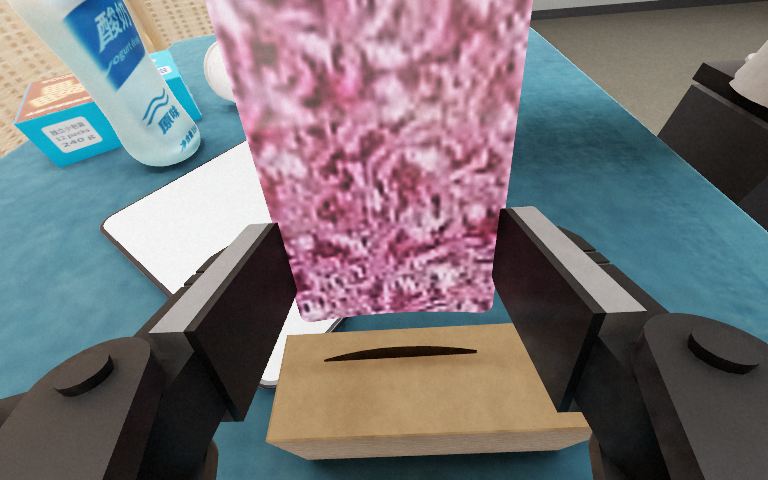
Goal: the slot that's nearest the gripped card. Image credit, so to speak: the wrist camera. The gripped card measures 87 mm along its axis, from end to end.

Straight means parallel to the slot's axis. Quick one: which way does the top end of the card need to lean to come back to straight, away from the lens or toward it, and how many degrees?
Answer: Toward the lens, 18°

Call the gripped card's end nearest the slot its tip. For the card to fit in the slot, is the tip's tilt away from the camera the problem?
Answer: No

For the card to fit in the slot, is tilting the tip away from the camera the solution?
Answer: Yes
